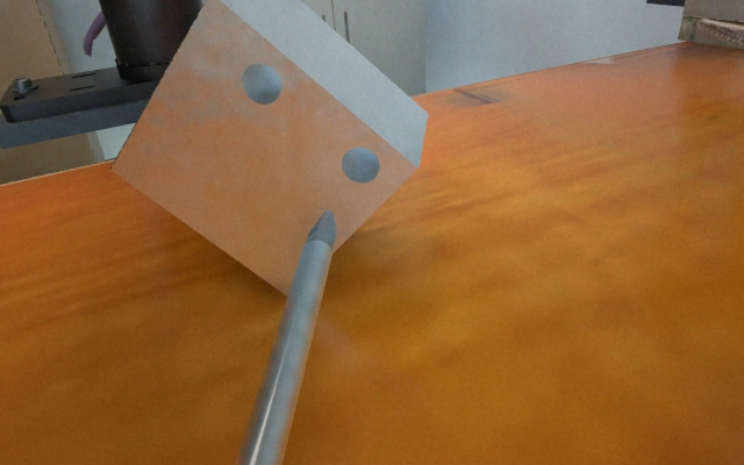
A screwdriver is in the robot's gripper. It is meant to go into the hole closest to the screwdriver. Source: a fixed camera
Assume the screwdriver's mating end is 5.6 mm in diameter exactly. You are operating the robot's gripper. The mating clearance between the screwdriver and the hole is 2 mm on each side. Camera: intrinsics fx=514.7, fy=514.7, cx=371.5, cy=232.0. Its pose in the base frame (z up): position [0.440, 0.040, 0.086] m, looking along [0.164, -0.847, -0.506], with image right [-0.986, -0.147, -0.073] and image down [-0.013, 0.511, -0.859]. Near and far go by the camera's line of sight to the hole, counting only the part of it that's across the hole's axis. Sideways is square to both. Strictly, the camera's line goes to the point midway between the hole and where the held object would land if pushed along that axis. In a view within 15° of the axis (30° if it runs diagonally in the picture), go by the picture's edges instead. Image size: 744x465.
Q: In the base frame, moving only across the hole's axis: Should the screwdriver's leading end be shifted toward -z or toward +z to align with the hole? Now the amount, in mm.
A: 1 mm -z
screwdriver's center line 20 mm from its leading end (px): (310, 277)
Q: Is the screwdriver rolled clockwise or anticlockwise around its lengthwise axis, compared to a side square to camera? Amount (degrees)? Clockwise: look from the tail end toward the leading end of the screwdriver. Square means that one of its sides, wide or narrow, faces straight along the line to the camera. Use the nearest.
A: 23° clockwise
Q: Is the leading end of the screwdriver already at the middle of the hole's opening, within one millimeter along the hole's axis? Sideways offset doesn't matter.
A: no
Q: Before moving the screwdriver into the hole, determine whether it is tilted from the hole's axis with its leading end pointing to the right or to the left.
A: left
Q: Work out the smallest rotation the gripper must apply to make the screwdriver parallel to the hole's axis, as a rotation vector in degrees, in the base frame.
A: [6, 0, -3]
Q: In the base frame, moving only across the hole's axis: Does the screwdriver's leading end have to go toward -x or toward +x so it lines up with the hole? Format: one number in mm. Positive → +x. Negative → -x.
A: -2
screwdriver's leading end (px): (328, 212)
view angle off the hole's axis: 26°
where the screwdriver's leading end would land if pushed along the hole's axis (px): (351, 162)
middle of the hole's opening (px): (360, 165)
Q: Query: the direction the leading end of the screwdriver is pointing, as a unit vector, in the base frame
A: [0.05, -0.99, 0.11]
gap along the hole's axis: 26 mm
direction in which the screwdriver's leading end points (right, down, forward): [0.09, -0.60, 0.79]
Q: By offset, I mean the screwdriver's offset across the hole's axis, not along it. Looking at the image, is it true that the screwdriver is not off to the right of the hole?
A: Yes
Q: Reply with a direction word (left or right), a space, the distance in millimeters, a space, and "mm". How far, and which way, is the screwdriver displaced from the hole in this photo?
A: left 2 mm
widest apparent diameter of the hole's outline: 39 px
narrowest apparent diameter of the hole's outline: 35 px
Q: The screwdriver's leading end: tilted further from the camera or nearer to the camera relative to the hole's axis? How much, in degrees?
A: 4° nearer
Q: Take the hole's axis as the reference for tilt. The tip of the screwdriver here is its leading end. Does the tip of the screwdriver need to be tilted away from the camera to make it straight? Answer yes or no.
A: yes
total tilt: 7°
